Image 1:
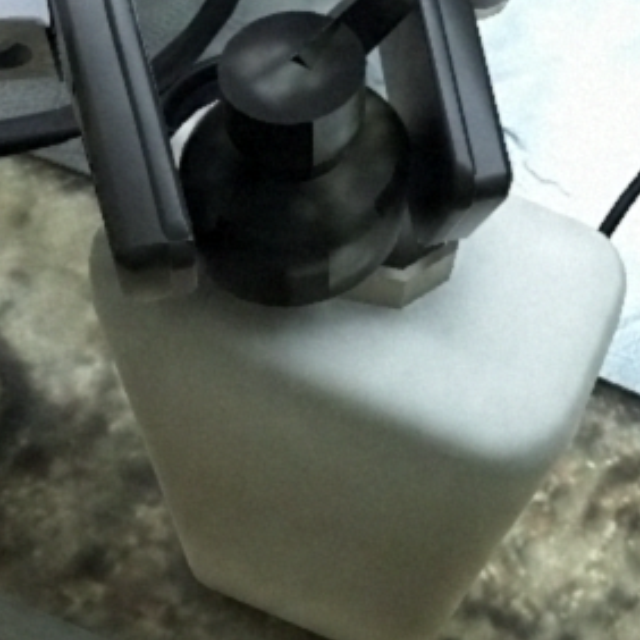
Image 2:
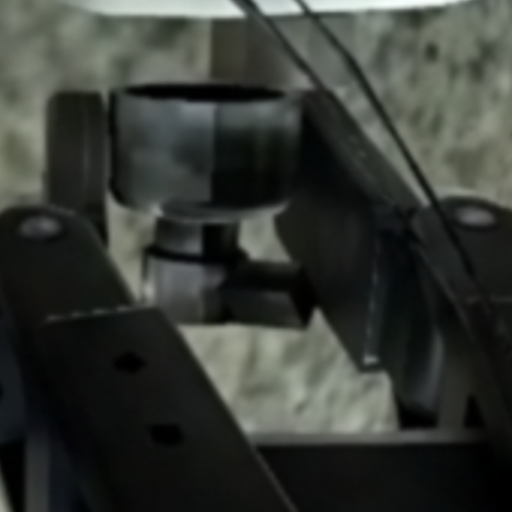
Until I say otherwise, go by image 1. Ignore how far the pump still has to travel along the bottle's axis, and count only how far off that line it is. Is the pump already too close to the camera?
Yes
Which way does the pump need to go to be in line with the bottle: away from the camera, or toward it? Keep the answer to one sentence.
It needs to go away from the camera.
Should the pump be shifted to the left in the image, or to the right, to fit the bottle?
It should be shifted to the right.
